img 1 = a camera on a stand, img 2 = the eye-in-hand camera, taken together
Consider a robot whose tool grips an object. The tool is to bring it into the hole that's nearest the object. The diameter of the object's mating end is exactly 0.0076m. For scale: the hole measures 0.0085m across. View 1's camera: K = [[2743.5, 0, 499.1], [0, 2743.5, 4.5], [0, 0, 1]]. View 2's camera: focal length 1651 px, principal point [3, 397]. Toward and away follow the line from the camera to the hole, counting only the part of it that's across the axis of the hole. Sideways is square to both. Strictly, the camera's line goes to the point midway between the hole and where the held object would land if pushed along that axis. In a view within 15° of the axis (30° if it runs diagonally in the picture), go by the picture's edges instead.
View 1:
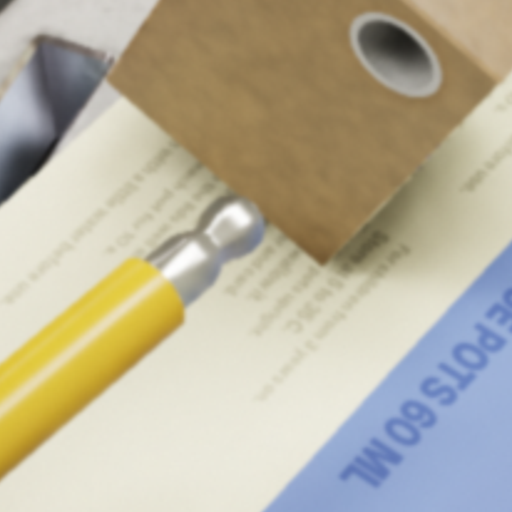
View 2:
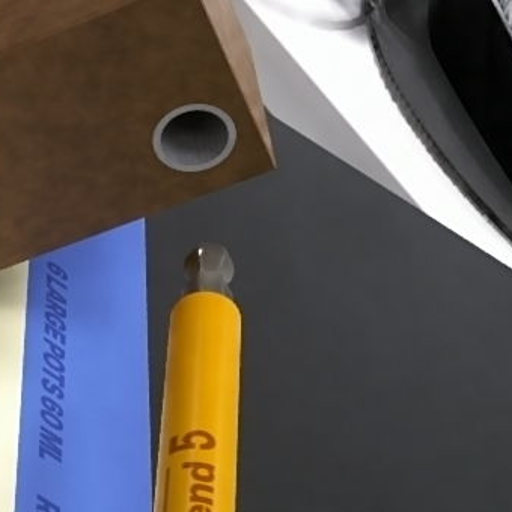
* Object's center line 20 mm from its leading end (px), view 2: [202, 365]
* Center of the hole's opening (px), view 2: [194, 138]
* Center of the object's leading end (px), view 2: [209, 256]
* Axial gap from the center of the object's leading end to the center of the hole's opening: 23.1 mm

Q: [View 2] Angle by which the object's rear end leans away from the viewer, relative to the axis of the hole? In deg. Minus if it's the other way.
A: -7

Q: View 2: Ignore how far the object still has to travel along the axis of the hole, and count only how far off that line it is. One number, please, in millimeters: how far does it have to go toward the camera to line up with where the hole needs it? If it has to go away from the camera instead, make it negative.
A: -0.7 mm

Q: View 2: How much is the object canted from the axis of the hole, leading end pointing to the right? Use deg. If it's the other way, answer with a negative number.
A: 7

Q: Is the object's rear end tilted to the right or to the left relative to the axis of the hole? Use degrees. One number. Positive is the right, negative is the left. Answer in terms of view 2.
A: -7
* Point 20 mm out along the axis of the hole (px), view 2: [211, 242]
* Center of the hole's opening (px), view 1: [395, 55]
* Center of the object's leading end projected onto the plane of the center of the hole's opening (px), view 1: [388, 51]
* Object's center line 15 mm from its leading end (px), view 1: [129, 312]
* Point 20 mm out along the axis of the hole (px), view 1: [277, 193]
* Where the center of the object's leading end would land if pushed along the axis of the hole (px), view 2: [189, 134]
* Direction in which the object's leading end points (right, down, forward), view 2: [0.13, -0.64, 0.76]
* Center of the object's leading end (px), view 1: [250, 211]
